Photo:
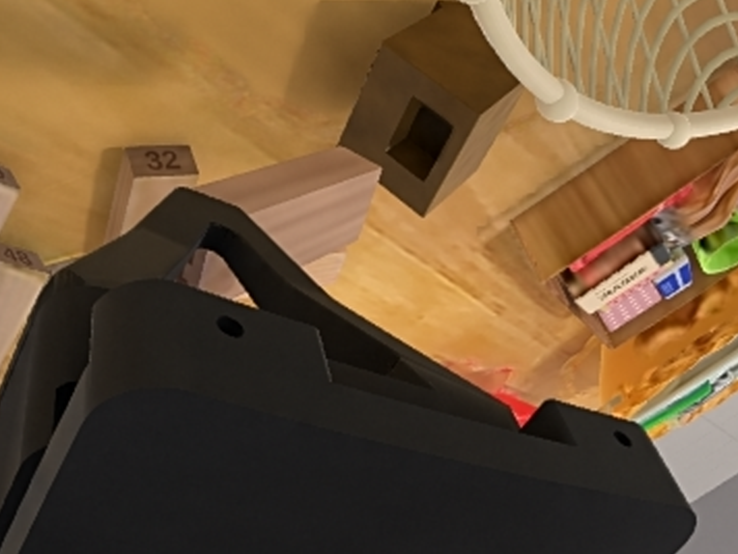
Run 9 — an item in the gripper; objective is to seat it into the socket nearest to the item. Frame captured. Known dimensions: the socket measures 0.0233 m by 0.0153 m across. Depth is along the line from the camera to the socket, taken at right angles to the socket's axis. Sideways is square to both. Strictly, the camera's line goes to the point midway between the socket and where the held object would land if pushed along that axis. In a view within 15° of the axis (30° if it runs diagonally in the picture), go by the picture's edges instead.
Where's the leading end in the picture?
(349, 193)
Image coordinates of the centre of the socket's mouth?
(418, 139)
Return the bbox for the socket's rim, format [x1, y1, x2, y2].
[384, 94, 455, 183]
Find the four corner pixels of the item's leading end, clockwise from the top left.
(340, 145), (383, 167), (358, 240), (317, 217)
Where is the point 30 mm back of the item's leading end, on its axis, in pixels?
(281, 218)
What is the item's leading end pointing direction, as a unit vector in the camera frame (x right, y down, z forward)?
[0.55, -0.18, 0.82]
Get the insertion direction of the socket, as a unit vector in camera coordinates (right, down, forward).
[0.60, -0.42, 0.68]
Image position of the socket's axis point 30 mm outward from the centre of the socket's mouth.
(359, 184)
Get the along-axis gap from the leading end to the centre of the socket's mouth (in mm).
35 mm
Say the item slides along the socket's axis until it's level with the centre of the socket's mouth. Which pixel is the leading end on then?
(420, 139)
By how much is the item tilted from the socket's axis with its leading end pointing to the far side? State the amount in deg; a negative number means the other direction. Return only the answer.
+13.3
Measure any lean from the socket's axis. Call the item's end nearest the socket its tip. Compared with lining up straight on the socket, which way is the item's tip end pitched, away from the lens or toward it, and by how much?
Away from the lens, 13.3°
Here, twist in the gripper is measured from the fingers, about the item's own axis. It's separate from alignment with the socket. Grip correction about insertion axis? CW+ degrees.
+11.2°
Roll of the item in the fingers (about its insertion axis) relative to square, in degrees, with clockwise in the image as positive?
-11.2°
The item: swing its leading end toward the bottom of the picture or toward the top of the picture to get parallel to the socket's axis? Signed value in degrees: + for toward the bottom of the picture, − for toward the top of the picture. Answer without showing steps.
-9.1
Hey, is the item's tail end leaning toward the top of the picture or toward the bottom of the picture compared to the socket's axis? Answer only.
up
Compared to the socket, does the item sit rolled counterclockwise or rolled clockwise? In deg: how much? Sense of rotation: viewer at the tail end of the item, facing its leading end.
counterclockwise, 13.4 deg
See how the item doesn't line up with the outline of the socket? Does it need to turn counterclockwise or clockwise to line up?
clockwise
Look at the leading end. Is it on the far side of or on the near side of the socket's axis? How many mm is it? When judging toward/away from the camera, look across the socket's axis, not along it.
0 mm
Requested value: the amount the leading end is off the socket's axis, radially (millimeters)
1 mm
